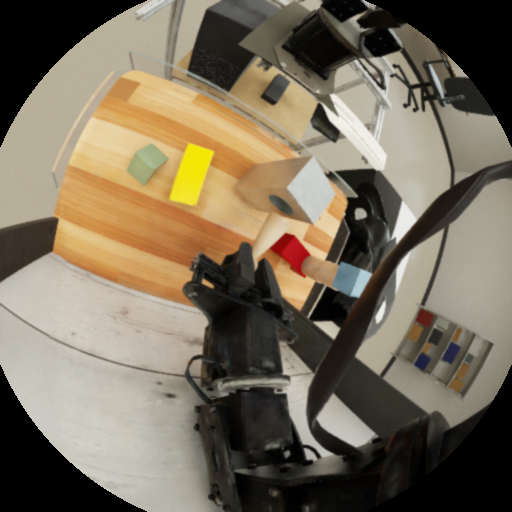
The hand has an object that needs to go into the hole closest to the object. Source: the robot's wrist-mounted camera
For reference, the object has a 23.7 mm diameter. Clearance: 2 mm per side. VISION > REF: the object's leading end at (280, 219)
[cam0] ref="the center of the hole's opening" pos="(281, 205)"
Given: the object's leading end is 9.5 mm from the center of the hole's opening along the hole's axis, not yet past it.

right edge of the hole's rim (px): (293, 214)
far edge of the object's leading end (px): (278, 222)
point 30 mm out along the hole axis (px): (260, 230)
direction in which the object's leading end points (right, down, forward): [0.61, -0.79, 0.05]
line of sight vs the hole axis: 70°
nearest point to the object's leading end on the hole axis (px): (274, 213)
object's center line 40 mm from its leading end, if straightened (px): (253, 254)
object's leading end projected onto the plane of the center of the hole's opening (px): (286, 212)
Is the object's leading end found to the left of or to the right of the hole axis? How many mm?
right, 7.7 mm
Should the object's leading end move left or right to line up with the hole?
left
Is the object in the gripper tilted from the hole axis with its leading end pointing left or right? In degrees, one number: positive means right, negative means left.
-1
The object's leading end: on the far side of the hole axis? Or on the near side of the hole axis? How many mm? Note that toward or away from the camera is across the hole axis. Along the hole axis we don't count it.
Unclear from this view: probably between 2.0 mm to the far side and 13.0 mm to the far side. I'd look again from closer, or from another side.
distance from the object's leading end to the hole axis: 9.8 mm
